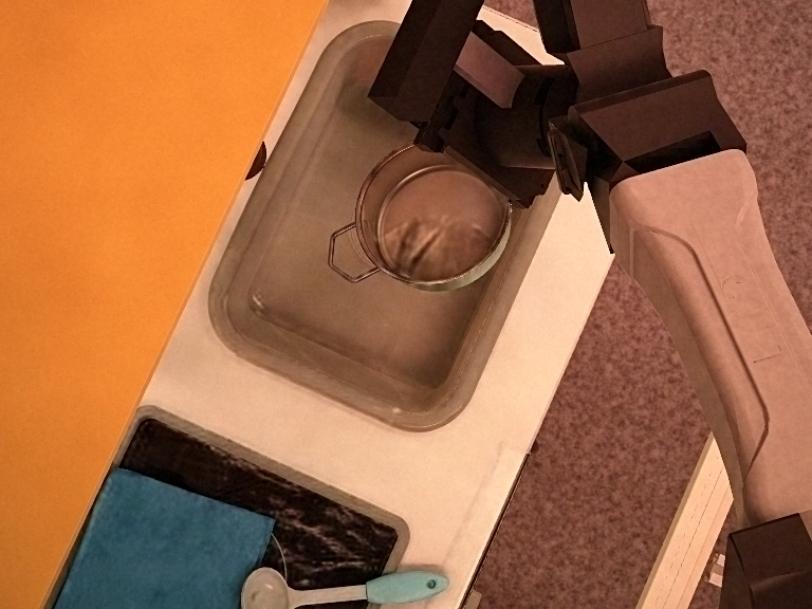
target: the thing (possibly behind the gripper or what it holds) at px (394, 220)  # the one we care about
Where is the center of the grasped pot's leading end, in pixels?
(442, 227)

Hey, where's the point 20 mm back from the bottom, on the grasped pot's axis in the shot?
(435, 215)

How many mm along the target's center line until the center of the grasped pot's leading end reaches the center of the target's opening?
Can't tell exactly when looking along the axis: about 0 to 49 mm. A side view would settle it.

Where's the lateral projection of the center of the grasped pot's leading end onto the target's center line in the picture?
(394, 213)

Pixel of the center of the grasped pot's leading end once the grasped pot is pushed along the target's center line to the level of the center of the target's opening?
(441, 233)

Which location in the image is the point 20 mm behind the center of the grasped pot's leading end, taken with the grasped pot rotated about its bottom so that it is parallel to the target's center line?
(443, 222)

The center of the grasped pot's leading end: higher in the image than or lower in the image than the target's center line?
Lower

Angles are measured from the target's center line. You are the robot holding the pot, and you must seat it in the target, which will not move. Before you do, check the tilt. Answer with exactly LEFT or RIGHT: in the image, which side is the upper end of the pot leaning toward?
LEFT

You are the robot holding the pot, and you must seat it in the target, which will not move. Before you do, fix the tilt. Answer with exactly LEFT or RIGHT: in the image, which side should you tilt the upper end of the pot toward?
RIGHT

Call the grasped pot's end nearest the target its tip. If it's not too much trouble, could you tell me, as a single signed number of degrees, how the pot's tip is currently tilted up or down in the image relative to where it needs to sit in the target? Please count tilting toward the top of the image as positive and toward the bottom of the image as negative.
-12°

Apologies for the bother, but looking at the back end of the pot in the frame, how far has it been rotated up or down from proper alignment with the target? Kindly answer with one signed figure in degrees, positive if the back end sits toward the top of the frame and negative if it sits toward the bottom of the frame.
+12°
